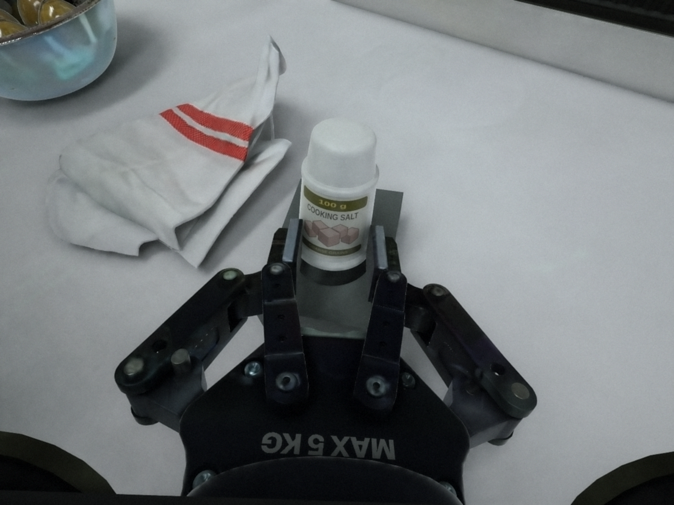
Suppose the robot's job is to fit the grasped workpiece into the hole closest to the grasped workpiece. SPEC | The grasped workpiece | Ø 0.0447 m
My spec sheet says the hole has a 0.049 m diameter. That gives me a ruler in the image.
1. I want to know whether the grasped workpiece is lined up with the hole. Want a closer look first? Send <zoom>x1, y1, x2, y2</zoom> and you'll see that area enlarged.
<zoom>220, 60, 480, 320</zoom>
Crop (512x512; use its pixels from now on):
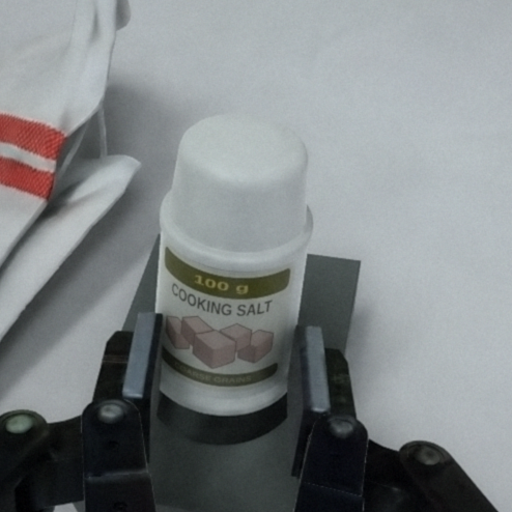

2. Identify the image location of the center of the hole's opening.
(224, 373)

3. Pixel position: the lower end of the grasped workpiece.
(221, 359)

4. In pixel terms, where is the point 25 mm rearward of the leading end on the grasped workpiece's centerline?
(228, 293)

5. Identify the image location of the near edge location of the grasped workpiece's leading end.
(230, 417)

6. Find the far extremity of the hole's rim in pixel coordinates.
(217, 310)

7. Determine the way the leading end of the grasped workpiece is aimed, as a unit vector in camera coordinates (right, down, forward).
[-0.08, 0.68, 0.73]

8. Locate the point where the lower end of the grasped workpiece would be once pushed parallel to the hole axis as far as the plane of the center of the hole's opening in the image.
(223, 375)

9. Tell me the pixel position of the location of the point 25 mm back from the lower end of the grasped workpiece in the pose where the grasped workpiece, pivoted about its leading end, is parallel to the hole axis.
(216, 305)

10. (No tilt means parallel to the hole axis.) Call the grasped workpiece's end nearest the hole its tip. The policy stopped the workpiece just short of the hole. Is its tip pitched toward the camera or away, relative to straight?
Its tip is pitched toward the camera.

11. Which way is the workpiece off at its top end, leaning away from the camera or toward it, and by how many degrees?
Away from the camera, 9°

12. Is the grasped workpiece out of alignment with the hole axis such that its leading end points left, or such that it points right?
Left
